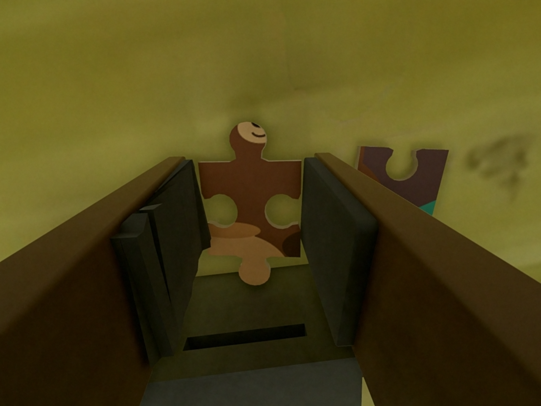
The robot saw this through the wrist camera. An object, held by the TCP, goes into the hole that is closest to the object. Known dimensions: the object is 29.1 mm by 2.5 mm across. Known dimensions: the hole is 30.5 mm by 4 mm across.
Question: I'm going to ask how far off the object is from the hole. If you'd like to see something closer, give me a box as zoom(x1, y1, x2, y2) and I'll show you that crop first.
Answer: zoom(70, 80, 390, 400)
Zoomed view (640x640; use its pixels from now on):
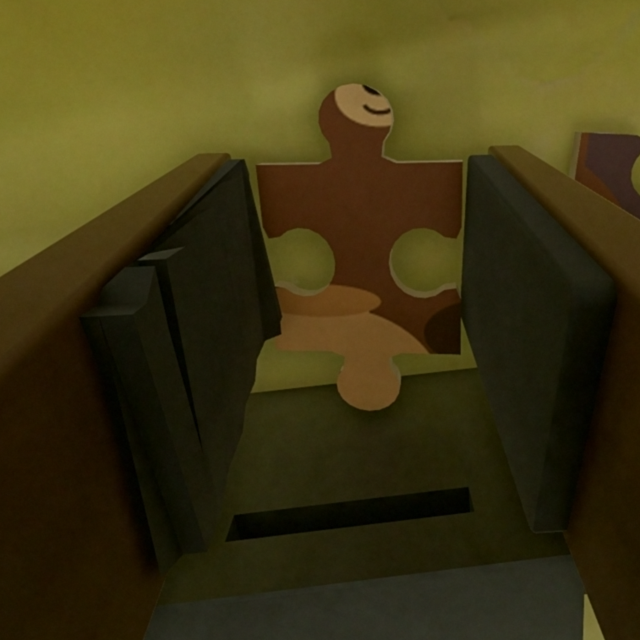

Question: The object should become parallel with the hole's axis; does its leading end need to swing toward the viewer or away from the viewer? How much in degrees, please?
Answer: 1 deg away

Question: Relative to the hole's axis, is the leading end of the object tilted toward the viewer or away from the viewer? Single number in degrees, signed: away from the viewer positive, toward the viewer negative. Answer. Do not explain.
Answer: -1

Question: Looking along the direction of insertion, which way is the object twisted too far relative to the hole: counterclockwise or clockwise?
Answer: clockwise

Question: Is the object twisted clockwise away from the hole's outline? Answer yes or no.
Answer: Yes

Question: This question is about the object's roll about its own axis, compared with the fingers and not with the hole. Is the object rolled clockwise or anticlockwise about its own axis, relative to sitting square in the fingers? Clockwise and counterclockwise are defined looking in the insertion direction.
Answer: clockwise

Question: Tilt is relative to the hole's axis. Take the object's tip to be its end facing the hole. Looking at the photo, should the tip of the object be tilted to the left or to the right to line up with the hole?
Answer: To the right.

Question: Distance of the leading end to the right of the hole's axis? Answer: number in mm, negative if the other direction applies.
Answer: 4.8

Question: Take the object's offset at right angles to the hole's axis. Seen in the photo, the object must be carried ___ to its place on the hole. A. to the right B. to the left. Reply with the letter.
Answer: B

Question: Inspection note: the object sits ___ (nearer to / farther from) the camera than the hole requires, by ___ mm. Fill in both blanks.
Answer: Farther from, 18.8 mm
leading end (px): x=370, y=405
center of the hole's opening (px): x=351, y=513
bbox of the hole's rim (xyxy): [224, 486, 474, 542]
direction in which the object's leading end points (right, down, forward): [0.03, 0.96, 0.27]
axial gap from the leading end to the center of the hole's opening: 1.7 mm
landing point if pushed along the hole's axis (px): x=371, y=414
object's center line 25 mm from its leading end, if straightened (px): x=351, y=262
